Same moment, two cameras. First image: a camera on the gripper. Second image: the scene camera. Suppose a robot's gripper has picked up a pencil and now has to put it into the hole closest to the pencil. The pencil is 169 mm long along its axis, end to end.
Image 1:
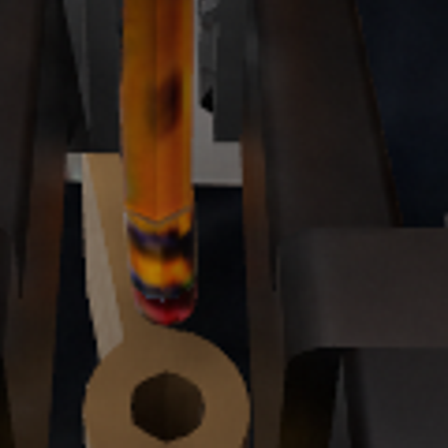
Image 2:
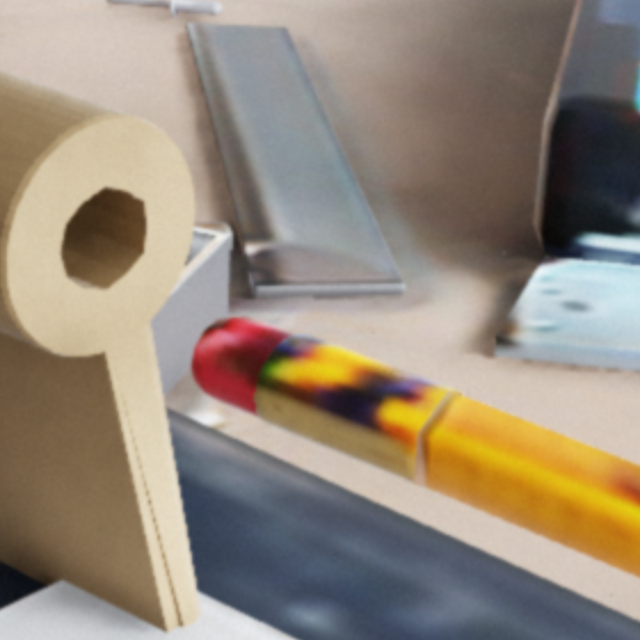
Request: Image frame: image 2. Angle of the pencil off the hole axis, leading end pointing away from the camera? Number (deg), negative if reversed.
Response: -1

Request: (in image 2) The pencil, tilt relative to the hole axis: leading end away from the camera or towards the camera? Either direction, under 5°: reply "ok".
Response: ok

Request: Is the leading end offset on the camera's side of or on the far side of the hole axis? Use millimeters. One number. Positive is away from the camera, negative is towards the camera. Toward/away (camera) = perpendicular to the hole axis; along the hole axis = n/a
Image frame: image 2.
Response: 4

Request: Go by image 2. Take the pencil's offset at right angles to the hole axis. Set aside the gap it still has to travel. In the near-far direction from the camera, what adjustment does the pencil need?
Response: Move it nearer the camera.

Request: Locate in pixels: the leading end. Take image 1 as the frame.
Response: [164, 305]

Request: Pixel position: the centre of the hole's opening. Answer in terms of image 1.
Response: [167, 406]

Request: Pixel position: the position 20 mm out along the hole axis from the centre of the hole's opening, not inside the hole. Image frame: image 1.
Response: [168, 318]

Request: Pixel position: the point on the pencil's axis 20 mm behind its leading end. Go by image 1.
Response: [162, 208]

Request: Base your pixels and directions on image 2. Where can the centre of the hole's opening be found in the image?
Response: [105, 239]

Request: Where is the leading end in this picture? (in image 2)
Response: [216, 351]

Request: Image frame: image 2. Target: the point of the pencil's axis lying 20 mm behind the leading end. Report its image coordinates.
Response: [412, 430]

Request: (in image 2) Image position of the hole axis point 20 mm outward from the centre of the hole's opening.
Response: [288, 309]

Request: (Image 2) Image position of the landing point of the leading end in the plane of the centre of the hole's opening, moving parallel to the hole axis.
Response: [109, 307]

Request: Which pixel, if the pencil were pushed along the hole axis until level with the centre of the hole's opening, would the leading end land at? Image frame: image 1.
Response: [164, 358]

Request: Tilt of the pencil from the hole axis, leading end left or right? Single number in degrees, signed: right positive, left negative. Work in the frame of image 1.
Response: 1

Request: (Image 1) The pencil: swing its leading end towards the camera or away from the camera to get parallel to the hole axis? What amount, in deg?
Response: 0°
